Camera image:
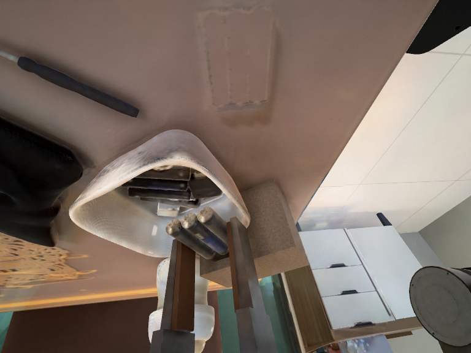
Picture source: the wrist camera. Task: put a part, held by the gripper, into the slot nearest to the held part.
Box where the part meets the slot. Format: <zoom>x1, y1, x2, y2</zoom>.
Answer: <zoom>150, 170, 290, 310</zoom>
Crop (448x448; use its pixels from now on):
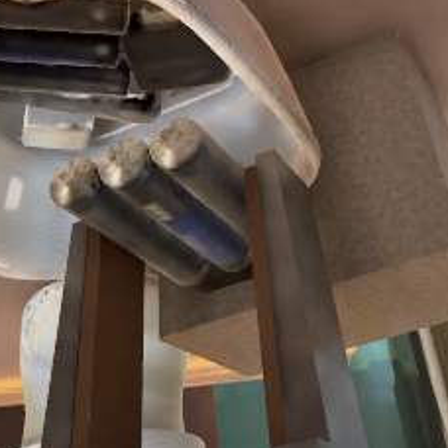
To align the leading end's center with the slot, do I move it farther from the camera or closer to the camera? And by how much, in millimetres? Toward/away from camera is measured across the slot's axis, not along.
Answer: Farther, 6.0 mm
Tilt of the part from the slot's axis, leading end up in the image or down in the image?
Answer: Down
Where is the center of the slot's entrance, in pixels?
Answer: (247, 256)
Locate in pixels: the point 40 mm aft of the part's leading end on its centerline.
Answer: (131, 168)
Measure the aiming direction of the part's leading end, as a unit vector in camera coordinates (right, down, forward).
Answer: [0.43, 0.60, 0.68]
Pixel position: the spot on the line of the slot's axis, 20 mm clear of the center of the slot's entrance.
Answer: (203, 226)
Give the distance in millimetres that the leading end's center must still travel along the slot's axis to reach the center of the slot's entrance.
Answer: 12.9 mm
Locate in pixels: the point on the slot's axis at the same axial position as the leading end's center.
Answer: (220, 237)
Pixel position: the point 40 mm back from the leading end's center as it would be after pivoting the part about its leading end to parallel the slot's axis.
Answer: (126, 177)
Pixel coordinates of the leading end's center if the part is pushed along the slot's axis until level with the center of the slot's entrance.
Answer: (265, 269)
